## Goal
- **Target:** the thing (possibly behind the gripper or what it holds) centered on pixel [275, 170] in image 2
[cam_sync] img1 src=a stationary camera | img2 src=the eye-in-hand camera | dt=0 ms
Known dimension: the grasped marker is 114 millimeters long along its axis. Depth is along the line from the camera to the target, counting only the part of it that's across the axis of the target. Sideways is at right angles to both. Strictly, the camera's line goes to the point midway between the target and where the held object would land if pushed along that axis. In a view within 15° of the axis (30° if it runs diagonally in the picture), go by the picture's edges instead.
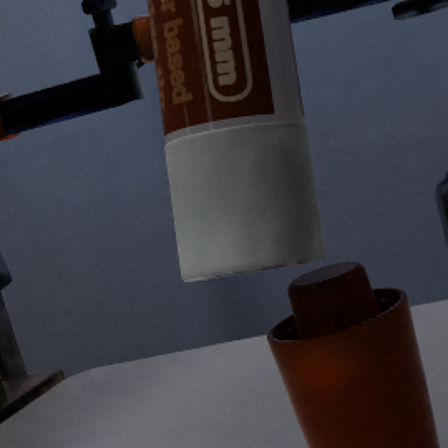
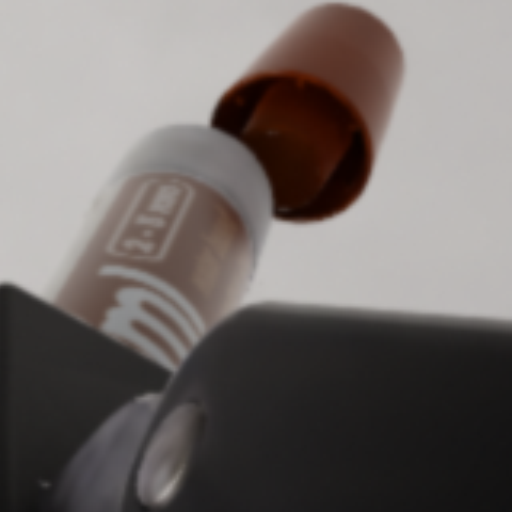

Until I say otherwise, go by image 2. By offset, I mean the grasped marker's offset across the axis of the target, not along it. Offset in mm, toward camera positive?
-6.8 mm

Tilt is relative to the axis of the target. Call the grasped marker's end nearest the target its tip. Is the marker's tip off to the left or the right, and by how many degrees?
The left, 3°

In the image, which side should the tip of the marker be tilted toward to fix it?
Right

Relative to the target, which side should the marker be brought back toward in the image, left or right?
Right

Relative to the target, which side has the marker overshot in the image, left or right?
Left

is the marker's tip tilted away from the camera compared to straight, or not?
yes

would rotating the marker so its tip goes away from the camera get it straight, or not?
no

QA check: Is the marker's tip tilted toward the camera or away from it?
The tip is tilted 14° away from the camera.
